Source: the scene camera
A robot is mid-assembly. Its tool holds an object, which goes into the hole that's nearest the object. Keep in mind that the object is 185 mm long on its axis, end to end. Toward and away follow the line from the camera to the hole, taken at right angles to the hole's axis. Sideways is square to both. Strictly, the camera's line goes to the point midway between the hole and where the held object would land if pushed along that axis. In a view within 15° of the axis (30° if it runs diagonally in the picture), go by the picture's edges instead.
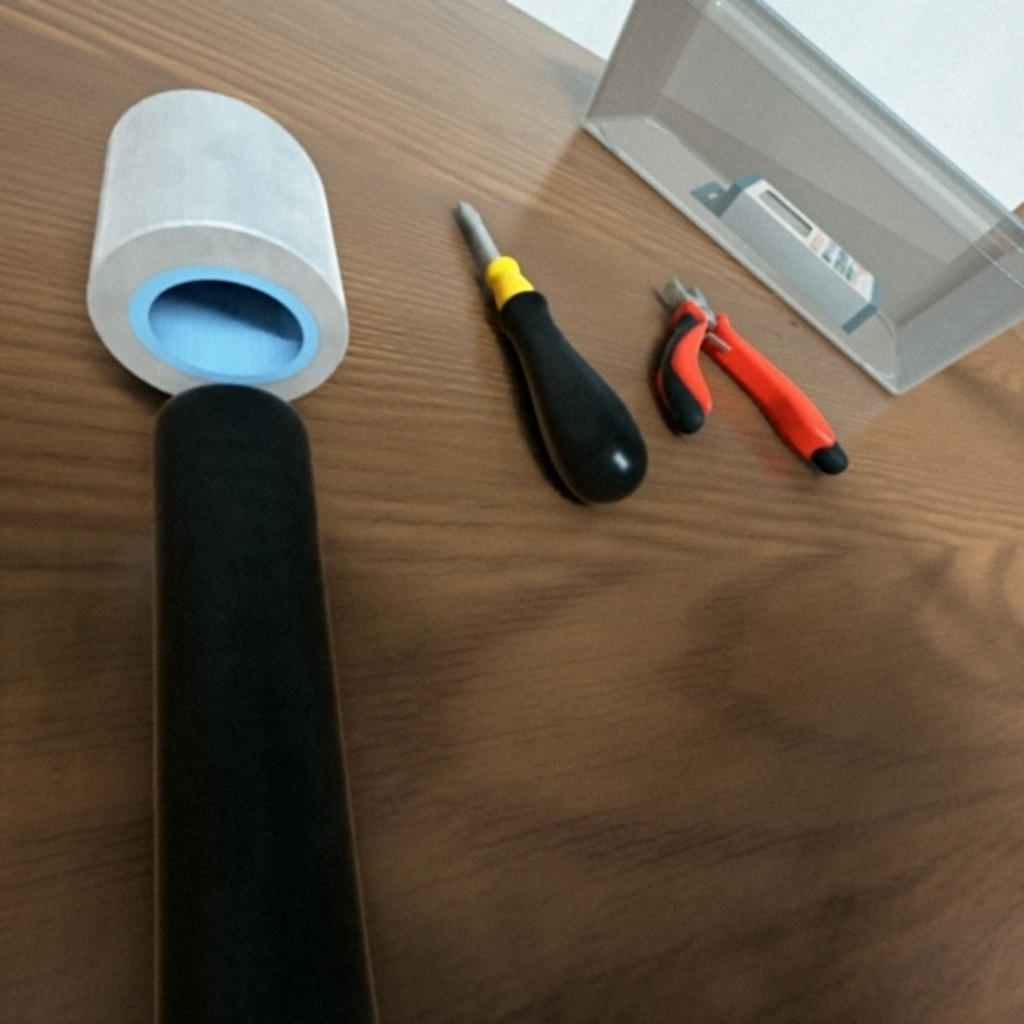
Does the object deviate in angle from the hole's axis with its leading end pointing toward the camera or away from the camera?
away
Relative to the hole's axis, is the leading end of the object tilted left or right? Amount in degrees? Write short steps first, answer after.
Leading end at (234, 415)
50 mm back along its center line: (255, 782)
If it were straight, that would be at (250, 793)
The difference has a component of 5.9 px right
At about 11.58 px/mm, that's 5.9 / 11.58 = 0.5 mm
Its tail end leans asin(0.5 / 50) = 1° that way, so its leading end points left
Answer: left, 1 degree
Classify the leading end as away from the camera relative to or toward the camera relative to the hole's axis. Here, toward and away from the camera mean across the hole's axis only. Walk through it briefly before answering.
Leading end at (234, 415), hole at (230, 331)
Gap along the axis ≈ 16.1 mm
Pushed straight in, it lands at (231, 337)
Its miss has a component of 5.5 px away from the camera
Scale that way ≈ 4.99 px/mm
Offset = 5.5 / 4.99 = 1.1 mm
Answer: away
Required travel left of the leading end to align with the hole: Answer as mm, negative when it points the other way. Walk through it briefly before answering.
Leading end at (234, 415), hole at (230, 331)
Gap along the axis ≈ 16.1 mm
Pushed straight in, it lands at (231, 337)
Its miss has a component of 0.4 px right
Scale that way ≈ 7.22 px/mm
Offset = 0.4 / 7.22 = 0.1 mm
Answer: 0.1
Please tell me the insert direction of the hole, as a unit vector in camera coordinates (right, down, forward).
[-0.27, -0.85, 0.46]
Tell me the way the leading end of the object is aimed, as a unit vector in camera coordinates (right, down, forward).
[-0.31, -0.79, 0.53]
